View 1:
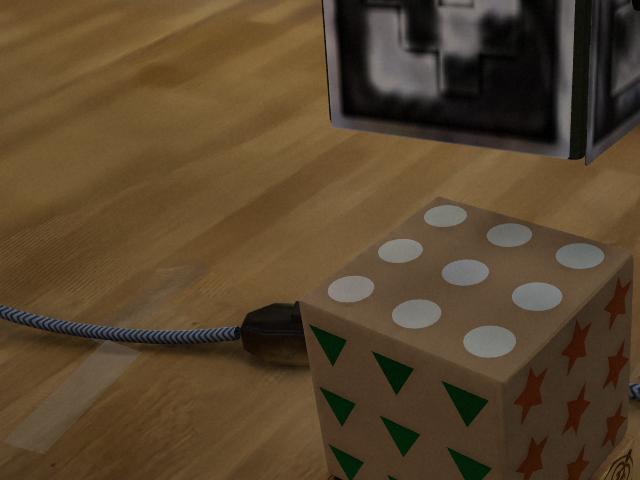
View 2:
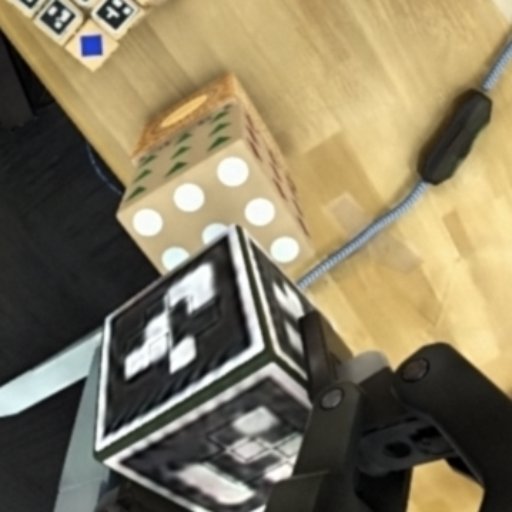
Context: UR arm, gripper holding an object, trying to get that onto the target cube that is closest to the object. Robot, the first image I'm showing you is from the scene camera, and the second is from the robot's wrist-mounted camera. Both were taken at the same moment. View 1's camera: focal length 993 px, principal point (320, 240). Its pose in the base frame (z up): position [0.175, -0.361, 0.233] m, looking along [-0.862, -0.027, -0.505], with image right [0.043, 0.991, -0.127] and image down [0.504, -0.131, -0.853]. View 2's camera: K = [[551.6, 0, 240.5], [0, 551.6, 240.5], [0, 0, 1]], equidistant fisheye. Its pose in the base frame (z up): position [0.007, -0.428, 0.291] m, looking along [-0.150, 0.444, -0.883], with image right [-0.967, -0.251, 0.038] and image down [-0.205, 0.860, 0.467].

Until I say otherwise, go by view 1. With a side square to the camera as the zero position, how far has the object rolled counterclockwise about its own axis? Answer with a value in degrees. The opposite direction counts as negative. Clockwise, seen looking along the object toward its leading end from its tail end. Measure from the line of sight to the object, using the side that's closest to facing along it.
-26
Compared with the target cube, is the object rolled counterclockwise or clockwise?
counterclockwise
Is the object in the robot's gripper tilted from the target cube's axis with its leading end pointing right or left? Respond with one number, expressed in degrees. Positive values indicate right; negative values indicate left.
-2
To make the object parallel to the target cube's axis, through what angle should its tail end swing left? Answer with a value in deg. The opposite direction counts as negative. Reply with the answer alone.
2
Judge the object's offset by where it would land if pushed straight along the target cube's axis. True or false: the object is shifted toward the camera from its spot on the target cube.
False
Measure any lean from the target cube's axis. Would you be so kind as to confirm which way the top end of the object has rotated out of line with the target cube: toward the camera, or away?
Away
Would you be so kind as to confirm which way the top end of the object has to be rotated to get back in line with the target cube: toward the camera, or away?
Toward
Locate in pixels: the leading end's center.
(509, 111)
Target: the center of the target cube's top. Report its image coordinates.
(465, 270)
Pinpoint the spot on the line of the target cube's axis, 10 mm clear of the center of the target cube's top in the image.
(463, 232)
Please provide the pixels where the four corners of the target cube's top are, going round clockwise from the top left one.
(297, 294), (436, 192), (634, 246), (504, 375)
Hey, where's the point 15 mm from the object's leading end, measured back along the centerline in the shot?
(509, 41)
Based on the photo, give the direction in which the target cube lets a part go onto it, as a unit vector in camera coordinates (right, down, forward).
[0.13, 0.85, 0.51]
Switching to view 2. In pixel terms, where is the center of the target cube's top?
(217, 237)
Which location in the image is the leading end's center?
(219, 321)
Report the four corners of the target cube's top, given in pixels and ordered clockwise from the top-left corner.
(115, 218), (242, 140), (316, 255), (197, 319)
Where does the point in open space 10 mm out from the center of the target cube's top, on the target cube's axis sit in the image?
(217, 250)
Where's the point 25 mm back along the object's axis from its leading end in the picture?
(228, 377)
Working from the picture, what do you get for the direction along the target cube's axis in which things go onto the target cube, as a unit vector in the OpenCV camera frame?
[-0.04, -0.47, 0.88]
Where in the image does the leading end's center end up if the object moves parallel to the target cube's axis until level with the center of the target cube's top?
(219, 265)
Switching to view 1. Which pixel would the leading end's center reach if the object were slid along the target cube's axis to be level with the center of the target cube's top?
(514, 255)
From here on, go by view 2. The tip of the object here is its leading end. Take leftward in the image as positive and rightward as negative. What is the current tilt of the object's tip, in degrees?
5°
